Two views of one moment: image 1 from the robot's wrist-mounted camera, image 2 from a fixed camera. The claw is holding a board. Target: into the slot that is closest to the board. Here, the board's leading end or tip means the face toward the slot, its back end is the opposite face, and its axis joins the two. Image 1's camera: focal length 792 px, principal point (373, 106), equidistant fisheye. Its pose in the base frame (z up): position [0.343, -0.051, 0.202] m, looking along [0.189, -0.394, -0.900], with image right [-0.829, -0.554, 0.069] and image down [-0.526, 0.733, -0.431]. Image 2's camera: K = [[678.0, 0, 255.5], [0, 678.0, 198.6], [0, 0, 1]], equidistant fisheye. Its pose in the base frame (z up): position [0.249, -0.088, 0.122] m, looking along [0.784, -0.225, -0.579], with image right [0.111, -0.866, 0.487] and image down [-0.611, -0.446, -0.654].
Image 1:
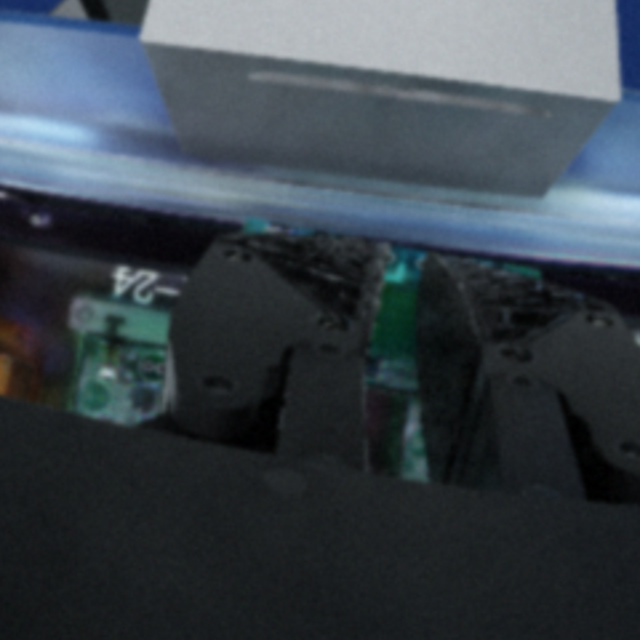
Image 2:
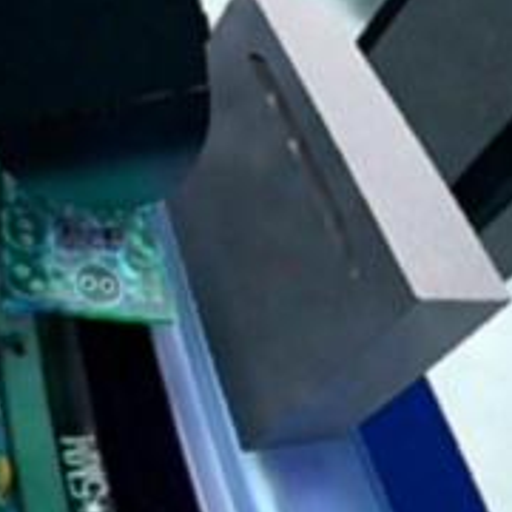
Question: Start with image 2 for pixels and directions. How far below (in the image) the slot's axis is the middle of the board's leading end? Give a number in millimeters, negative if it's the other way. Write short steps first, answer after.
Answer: Leading end at (150, 181), slot at (299, 146)
Gap along the axis ≈ 29.8 mm
Pushed straight in, it lands at (269, 198)
Its miss has a component of 56.4 px down in the image
Scale that way ≈ 4.52 px/mm
Offset = 56.4 / 4.52 = 12.5 mm
Answer: 12.5

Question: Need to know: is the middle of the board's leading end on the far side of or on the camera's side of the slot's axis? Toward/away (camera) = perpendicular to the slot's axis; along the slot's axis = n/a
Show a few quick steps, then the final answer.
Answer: Image 2: leading end at (150, 181), slot at (299, 146)
Image 1: leading end at (393, 245), slot at (402, 92)
Let g be the gap along the axis, d the offset away from image 2's camera, and s the offset downward in image 2
s ≈ 12.5 mm
In image 2 it looks 28.1 mm out along the axis: 0.8 g + 0.6 d - 0.03 s = 28.1
In image 1 it looks 1.5 mm across the axis (right is positive): -0.79 d + 0.62 s = 1.5
Solving: g = 29.7 mm, d = 7.9 mm
Answer: Far side

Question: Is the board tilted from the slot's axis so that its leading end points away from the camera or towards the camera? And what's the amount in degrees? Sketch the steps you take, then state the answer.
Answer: Leading end at (150, 181)
10 mm back along its center line: (104, 172)
If it were straight, that would be at (105, 175)
The difference has a component of 0.8 px away from the camera
At about 1.85 px/mm, that's 0.8 / 1.85 = 0.4 mm
Its back end leans asin(0.4 / 10) = 2° that way, so its leading end points towards the camera
Answer: 2° towards

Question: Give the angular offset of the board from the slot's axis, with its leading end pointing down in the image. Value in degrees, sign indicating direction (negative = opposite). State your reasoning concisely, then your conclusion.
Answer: Leading end at (150, 181)
10 mm back along its center line: (104, 172)
If it were straight, that would be at (105, 175)
The difference has a component of 2.7 px up in the image
At about 5.08 px/mm, that's 2.7 / 5.08 = 0.5 mm
Its back end leans asin(0.5 / 10) = 3° that way, so its leading end points down in the image
Answer: 3
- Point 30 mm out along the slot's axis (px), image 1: (388, 225)
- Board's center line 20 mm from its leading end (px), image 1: (378, 333)
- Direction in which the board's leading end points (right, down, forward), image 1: [0.17, -0.88, 0.45]
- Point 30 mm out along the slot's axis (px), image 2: (177, 122)
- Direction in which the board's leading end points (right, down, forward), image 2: [0.83, 0.17, 0.53]
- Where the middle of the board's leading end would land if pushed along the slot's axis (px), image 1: (405, 122)

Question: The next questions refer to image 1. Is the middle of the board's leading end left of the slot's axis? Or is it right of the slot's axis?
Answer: Right

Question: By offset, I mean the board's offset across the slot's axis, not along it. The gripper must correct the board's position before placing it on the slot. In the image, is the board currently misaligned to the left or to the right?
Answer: To the right
